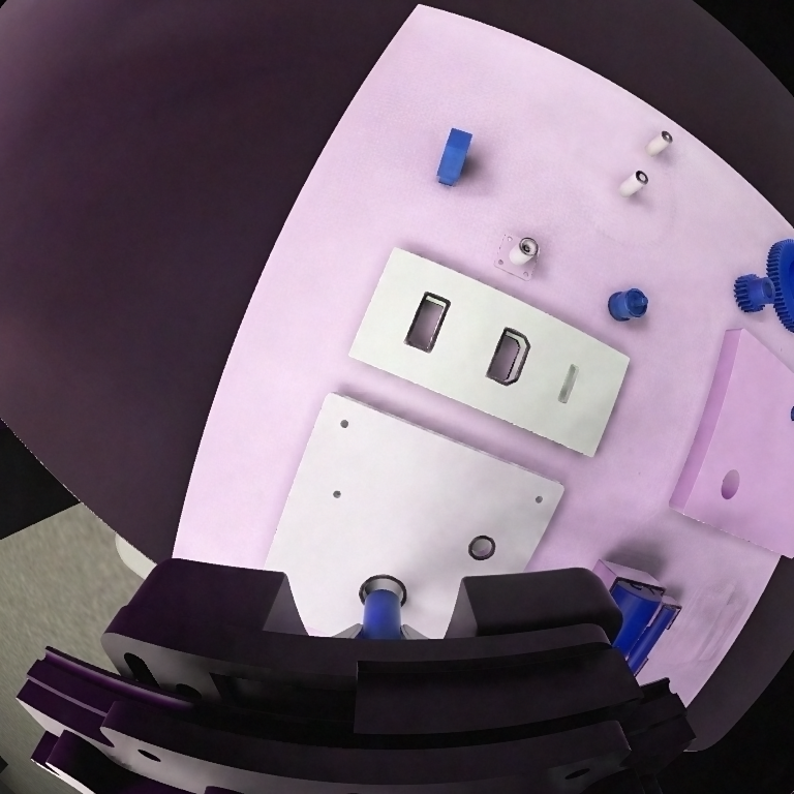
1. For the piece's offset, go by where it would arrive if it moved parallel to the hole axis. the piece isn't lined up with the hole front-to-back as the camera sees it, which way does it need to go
forward, toward the camera
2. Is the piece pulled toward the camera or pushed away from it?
pushed
